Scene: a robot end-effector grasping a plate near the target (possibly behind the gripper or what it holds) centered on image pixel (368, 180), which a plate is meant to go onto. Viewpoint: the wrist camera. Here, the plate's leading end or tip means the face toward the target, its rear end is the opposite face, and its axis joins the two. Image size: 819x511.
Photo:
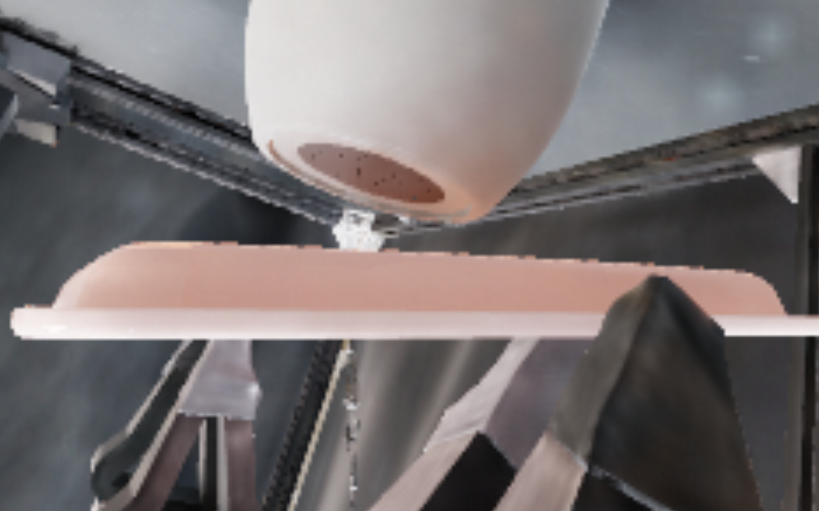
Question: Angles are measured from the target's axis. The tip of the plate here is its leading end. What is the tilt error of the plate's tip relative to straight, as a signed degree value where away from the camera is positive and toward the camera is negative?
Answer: -4°

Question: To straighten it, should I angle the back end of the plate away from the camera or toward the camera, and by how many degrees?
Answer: Toward the camera, 4 degrees

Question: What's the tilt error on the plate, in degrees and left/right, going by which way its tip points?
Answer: 16° left
